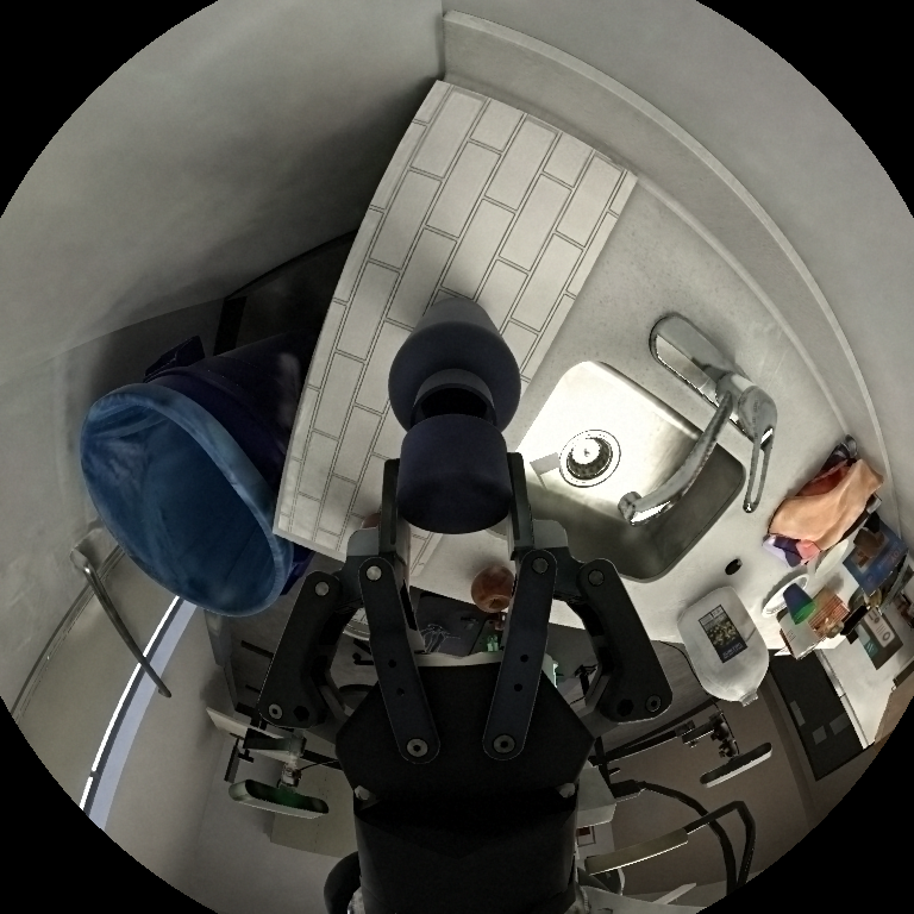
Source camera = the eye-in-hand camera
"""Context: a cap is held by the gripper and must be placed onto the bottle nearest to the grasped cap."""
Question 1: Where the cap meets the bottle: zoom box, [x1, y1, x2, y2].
[360, 370, 580, 590]
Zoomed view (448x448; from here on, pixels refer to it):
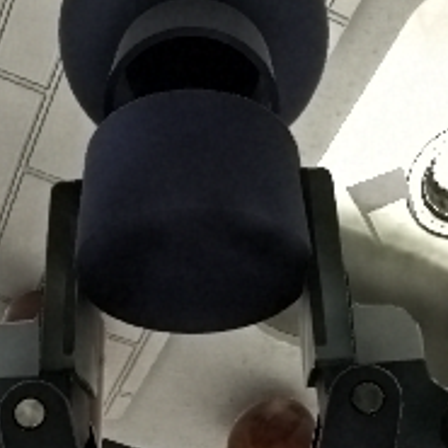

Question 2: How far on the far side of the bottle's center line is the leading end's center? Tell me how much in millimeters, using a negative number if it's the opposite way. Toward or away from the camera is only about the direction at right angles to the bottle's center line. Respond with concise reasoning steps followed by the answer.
Leading end at [192, 163], bottle at [191, 110]
Gap along the axis ≈ 10.1 mm
Pushed straight on, it lands at [192, 140]
Its miss has a component of 29.9 px away from the camera
Scale that way ≈ 4.31 px/mm
Offset = 29.9 / 4.31 = 6.9 mm
=> 6.9

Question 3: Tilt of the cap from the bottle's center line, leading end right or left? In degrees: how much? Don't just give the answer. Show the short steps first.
Leading end at [192, 163]
20 mm back along its center line: [193, 247]
If it were straight, that would be at [191, 219]
The difference has a component of 3.3 px right
At about 5.63 px/mm, that's 3.3 / 5.63 = 0.6 mm
Its tail end leans asin(0.6 / 20) = 2° that way, so its leading end points left
=> Left, 2°

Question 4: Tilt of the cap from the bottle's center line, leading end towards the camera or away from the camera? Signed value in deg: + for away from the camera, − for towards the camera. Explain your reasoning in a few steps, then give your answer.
If it were straight, the cap would be seen about 29° from end-on
It's seen about 49° from end-on
Its tail end leans 49 - 29 = 20° away from the camera, so its leading end points towards the camera
=> -20

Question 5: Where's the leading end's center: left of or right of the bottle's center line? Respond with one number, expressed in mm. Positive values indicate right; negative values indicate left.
0.4
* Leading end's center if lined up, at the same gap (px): [191, 132]
